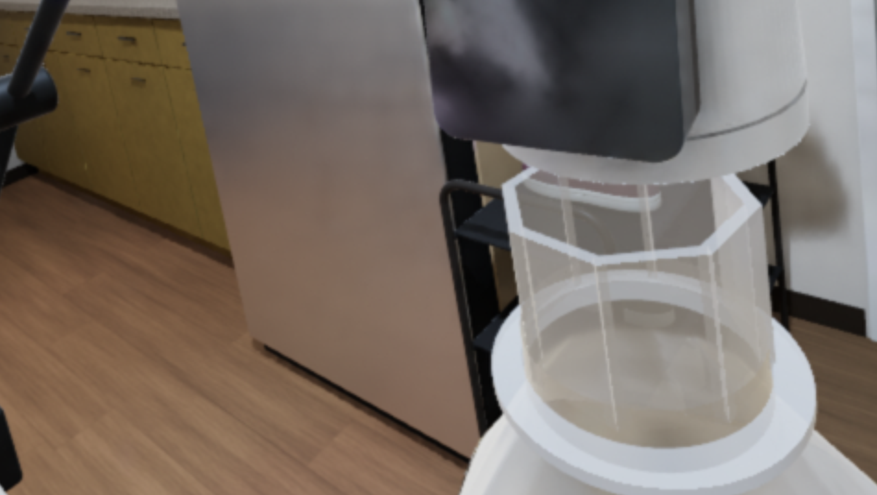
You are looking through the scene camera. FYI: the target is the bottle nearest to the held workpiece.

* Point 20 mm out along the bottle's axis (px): [597, 10]
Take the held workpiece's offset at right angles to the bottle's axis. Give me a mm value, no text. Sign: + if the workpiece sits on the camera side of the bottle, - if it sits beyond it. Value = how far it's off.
-4.4
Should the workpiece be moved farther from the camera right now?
No
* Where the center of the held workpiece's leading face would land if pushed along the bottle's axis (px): [648, 173]
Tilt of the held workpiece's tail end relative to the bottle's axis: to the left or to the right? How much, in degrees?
1 degree left
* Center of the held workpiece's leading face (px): [641, 117]
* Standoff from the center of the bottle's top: 6.5 mm
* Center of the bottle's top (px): [620, 193]
